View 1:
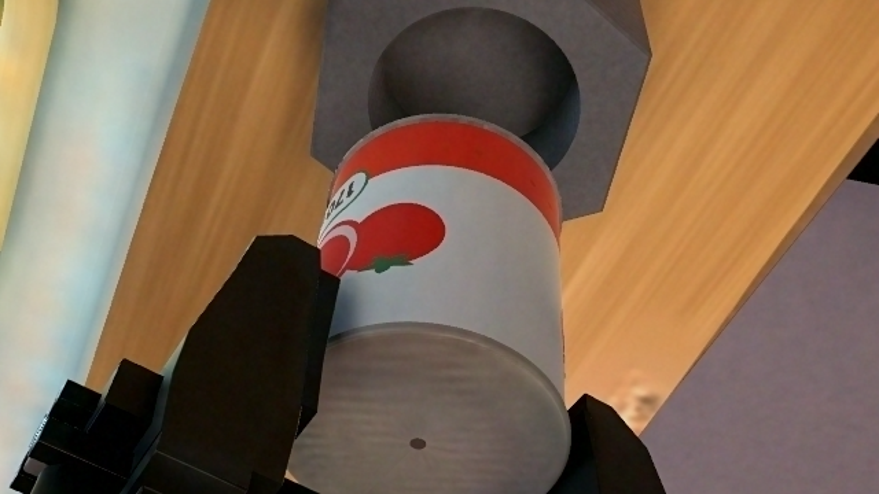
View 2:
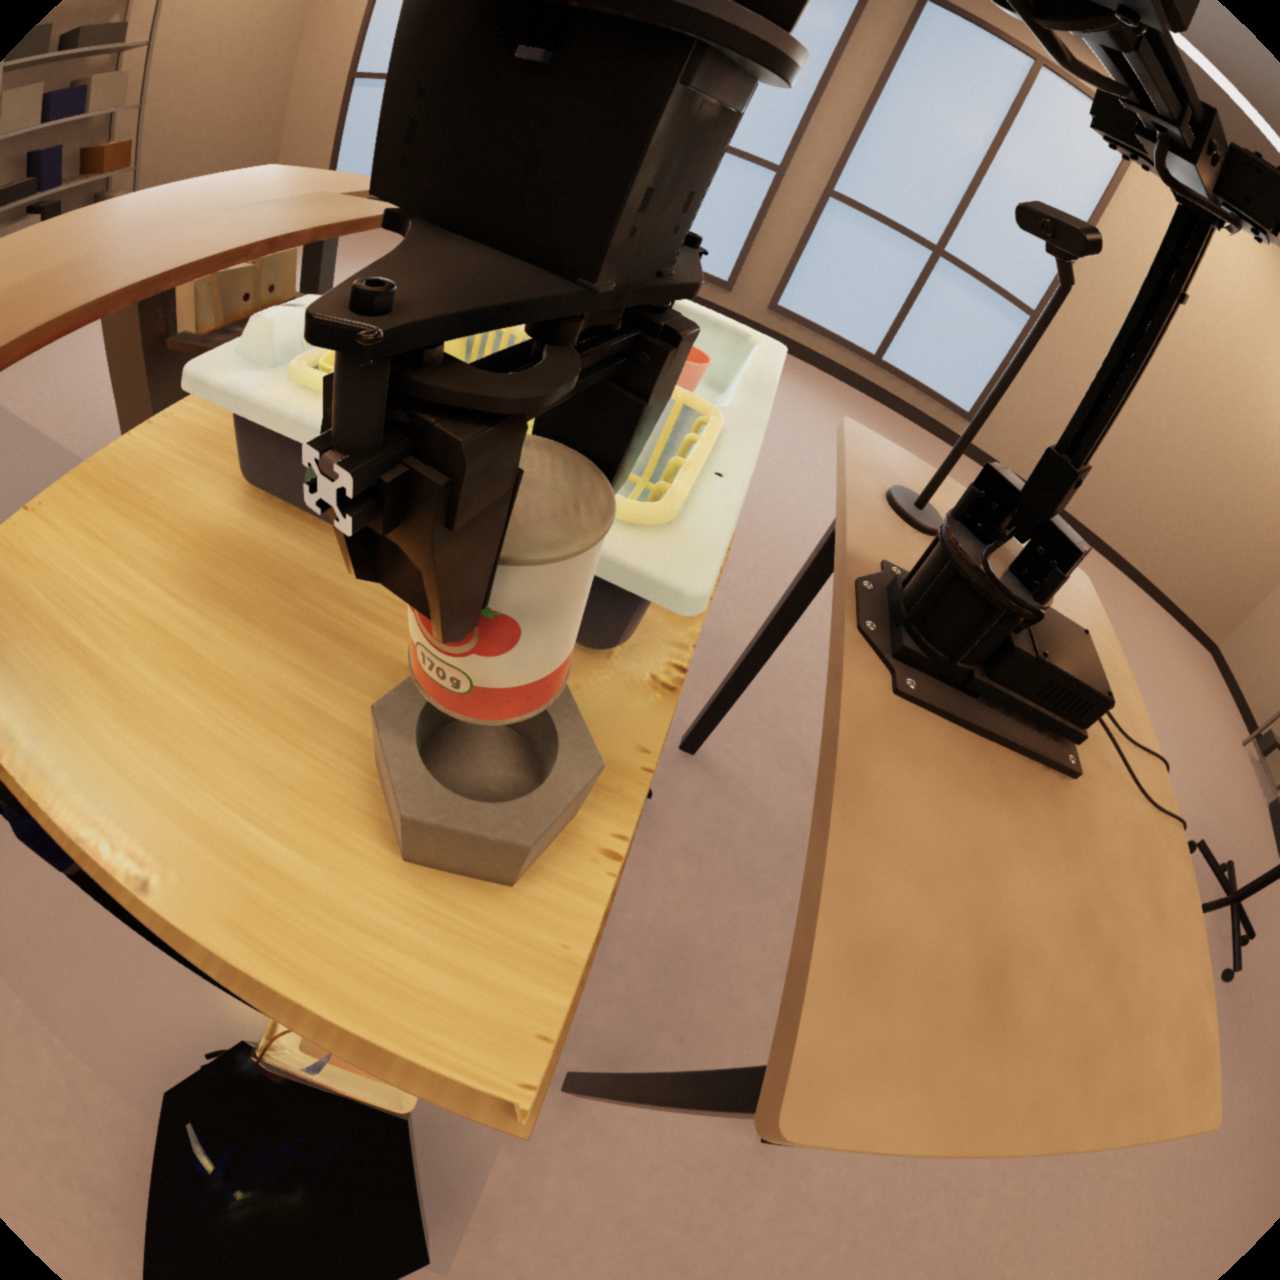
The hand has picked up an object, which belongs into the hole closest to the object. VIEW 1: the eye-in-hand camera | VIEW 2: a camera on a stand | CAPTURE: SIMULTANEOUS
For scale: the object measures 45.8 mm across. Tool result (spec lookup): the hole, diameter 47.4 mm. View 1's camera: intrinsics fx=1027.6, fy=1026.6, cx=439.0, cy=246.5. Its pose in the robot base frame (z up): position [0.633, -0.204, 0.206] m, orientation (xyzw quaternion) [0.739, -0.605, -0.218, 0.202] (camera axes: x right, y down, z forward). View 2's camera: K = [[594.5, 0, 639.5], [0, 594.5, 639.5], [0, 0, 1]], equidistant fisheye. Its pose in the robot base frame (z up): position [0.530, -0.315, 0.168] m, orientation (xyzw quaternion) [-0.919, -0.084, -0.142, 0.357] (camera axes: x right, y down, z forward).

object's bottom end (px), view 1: (444, 213)
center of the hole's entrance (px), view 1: (473, 108)
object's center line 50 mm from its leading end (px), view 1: (423, 401)
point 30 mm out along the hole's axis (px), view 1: (465, 177)
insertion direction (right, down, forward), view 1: [0.08, -0.56, 0.82]
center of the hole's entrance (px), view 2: (487, 736)
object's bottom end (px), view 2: (489, 656)
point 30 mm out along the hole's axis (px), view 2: (500, 683)
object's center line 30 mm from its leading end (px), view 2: (498, 580)
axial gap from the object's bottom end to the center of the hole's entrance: 37.0 mm
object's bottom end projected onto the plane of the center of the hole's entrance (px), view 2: (475, 725)
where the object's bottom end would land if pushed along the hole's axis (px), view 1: (456, 125)
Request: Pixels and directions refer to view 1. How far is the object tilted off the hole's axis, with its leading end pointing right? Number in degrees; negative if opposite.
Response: -1
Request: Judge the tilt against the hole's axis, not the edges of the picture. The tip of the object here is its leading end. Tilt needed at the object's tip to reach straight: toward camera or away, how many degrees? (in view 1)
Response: Away, 4°
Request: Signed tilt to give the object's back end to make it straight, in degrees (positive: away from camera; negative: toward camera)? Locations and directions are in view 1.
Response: -4°
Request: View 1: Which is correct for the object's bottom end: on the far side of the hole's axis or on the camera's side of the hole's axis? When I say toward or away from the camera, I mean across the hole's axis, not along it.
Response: far side
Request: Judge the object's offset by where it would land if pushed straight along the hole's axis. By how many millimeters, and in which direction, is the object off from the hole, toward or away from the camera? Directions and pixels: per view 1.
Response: 4.6 mm away from the camera
